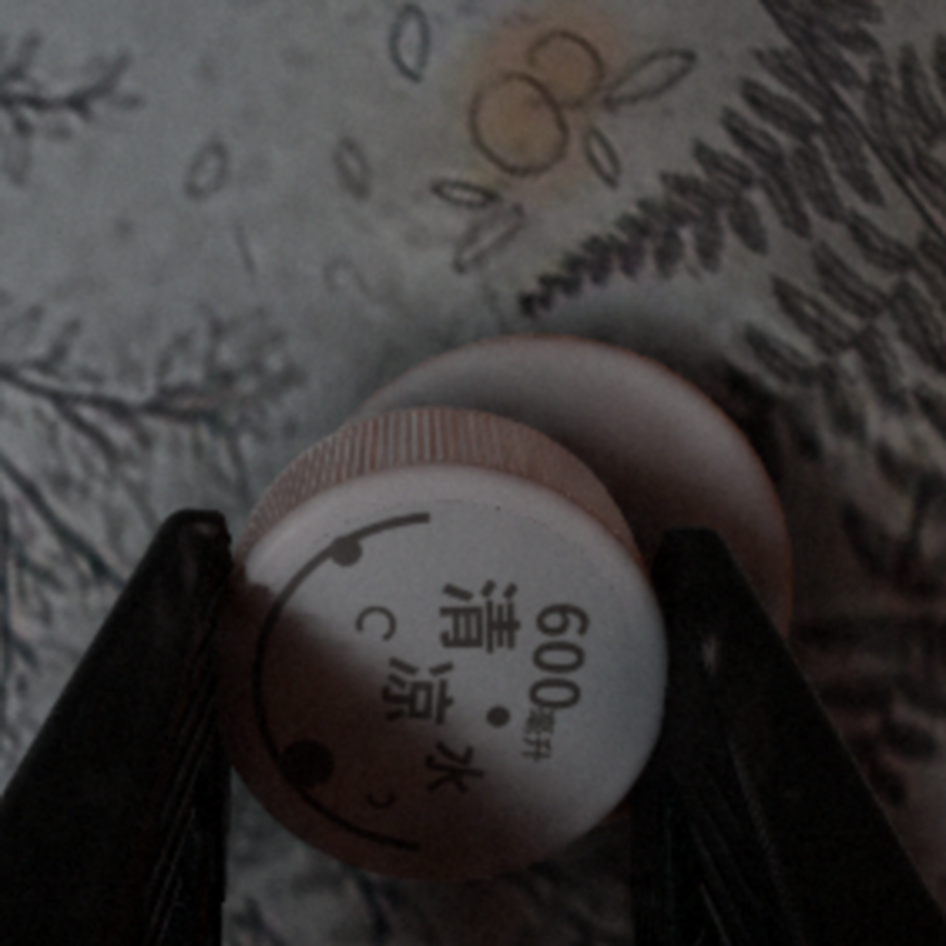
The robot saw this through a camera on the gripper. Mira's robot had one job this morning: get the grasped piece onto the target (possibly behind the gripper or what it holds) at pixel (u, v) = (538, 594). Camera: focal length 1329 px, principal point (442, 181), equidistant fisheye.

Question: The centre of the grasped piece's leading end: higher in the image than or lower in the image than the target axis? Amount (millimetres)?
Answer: 0 mm
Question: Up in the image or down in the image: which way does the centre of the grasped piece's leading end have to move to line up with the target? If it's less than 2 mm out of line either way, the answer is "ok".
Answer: ok
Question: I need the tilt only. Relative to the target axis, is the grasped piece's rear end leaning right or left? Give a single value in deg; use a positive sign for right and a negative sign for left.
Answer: 5
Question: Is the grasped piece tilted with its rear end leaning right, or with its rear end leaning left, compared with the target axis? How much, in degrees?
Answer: right, 5 deg
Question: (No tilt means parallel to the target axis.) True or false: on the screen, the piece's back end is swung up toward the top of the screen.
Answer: False
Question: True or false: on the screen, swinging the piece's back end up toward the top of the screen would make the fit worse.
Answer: False
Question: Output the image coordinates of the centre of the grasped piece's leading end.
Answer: (436, 607)
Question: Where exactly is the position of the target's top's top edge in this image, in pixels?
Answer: (537, 334)
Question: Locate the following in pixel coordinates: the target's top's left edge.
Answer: (278, 590)
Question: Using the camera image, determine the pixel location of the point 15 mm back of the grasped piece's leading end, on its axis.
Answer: (441, 689)
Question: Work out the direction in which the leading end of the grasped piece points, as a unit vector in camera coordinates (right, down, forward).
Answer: [-0.02, -0.02, 1.00]
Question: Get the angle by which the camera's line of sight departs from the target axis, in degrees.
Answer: 9 deg
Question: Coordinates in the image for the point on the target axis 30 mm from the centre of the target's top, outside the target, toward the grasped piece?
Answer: (543, 684)
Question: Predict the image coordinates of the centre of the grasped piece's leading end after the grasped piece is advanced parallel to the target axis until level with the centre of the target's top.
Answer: (439, 598)
